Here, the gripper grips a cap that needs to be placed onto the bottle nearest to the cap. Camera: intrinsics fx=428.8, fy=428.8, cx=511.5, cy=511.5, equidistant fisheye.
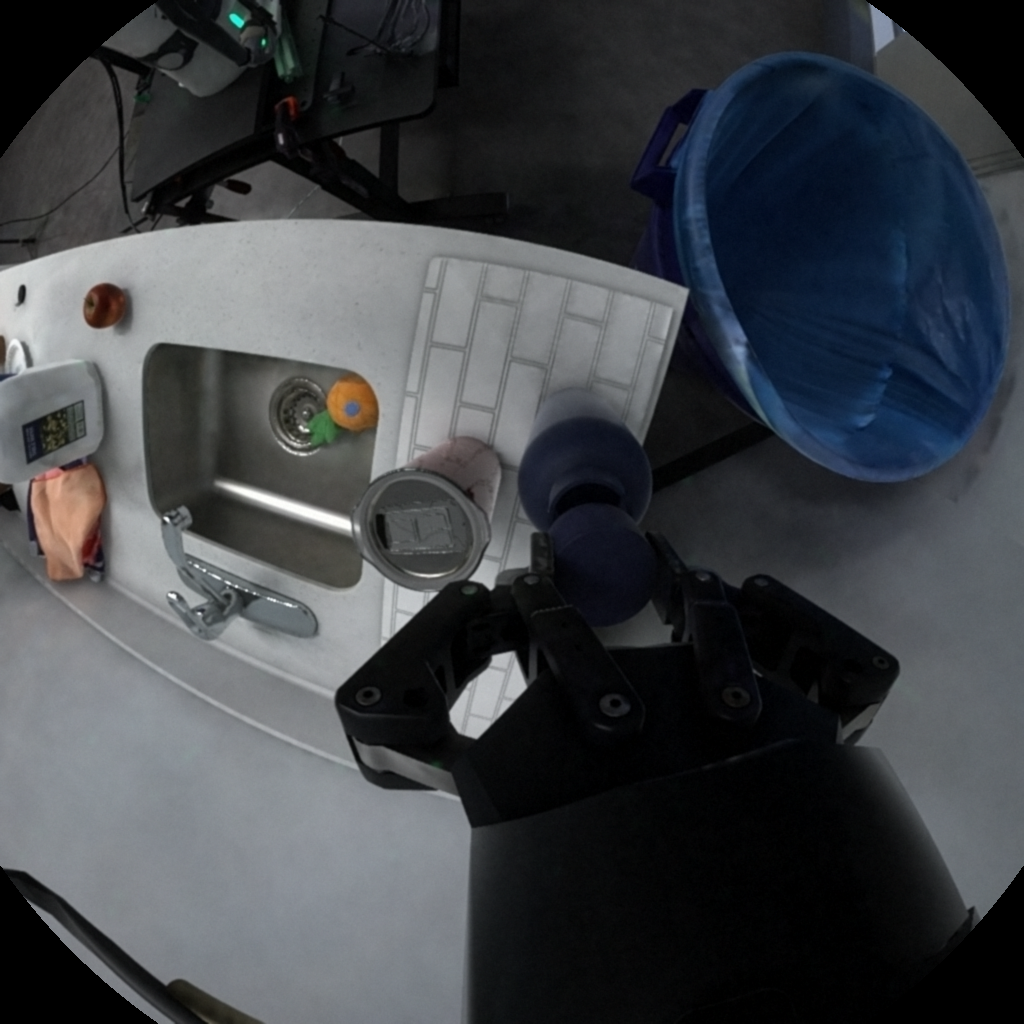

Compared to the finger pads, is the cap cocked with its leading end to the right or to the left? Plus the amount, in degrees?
0°
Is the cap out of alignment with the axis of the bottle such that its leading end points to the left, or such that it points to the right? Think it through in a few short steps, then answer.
Leading end at (592, 550)
20 mm back along its center line: (600, 572)
If it were straight, that would be at (595, 574)
The difference has a component of 5.1 px to the right
At about 2.64 px/mm, that's 5.1 / 2.64 = 1.9 mm
Its tail end leans asin(1.9 / 20) = 5° that way, so its leading end points to the left
=> Left
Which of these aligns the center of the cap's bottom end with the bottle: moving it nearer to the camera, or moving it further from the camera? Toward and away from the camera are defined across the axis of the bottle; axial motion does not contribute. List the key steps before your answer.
Leading end at (592, 550), bottle at (590, 519)
Gap along the axis ≈ 9.0 mm
Pushed straight on, it lands at (591, 540)
Its miss has a component of 21.6 px further from the camera
Scale that way ≈ 2.1 px/mm
Offset = 21.6 / 2.1 = 10.3 mm
=> Nearer
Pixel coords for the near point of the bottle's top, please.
(584, 478)
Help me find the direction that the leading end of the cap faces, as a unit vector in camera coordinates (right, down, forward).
[0.02, -0.33, 0.94]
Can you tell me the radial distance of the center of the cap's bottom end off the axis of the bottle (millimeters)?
10.3 mm
